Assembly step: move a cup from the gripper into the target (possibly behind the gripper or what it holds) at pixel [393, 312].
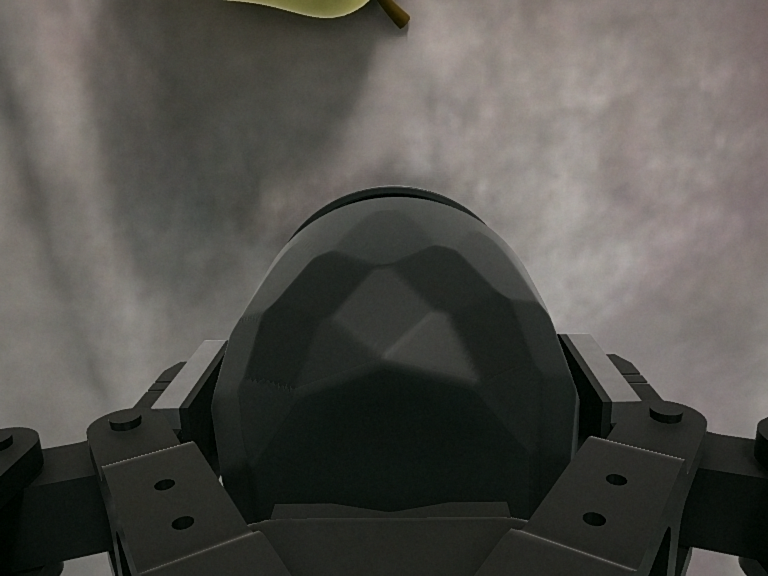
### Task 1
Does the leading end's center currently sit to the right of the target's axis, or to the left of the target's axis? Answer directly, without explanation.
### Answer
right
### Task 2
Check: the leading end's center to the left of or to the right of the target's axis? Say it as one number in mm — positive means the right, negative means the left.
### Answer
1
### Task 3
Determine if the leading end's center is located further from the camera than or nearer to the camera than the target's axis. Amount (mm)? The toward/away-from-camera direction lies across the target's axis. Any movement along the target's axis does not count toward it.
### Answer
7 mm nearer
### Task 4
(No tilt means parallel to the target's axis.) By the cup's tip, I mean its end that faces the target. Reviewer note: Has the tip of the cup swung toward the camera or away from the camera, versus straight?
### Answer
The tip has swung 2° toward the camera.
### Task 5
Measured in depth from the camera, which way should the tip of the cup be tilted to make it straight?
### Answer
Away from the camera
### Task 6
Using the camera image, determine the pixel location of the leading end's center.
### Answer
[396, 341]
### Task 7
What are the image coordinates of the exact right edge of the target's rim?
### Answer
[513, 313]
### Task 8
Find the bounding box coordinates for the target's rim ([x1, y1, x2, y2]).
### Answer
[275, 194, 512, 420]
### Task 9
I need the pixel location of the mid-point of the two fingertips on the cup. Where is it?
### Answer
[396, 374]
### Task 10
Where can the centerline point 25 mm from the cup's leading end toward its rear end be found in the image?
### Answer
[395, 383]
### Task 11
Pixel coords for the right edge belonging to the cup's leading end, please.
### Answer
[542, 343]
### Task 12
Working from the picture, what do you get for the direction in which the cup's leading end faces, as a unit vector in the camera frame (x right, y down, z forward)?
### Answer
[0.03, -0.30, 0.95]
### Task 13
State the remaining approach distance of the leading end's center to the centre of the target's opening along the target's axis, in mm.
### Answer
46 mm
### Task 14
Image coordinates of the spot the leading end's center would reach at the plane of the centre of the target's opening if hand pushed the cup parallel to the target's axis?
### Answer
[396, 291]
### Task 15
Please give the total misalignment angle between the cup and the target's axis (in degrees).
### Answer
2
